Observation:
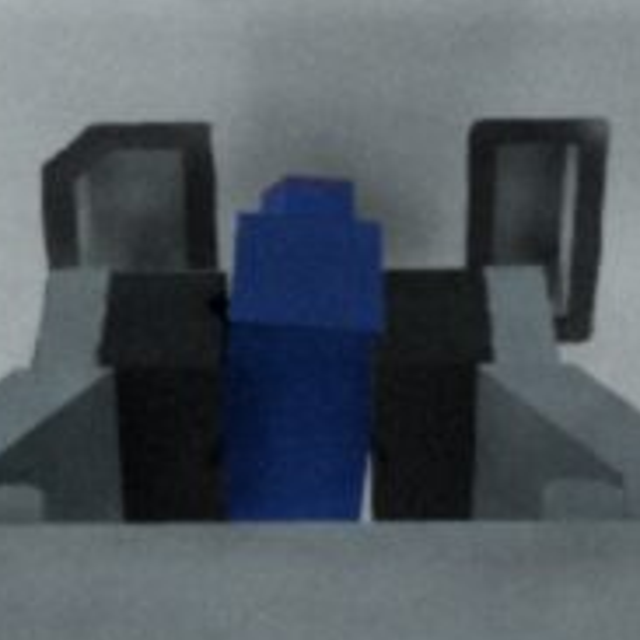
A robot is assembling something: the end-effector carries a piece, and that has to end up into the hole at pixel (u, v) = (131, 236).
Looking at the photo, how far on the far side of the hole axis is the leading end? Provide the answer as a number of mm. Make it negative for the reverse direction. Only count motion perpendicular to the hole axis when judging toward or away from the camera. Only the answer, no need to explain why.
-3
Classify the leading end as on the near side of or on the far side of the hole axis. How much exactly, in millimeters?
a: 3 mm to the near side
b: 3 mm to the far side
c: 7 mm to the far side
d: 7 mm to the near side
a
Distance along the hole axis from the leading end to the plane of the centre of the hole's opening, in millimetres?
6 mm
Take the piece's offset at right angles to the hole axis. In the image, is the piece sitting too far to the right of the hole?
Yes
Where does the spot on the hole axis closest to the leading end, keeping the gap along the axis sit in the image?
[127, 273]
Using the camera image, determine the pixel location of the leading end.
[300, 257]
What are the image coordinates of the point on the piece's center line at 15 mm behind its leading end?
[298, 352]
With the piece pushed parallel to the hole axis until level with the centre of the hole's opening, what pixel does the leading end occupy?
[301, 221]
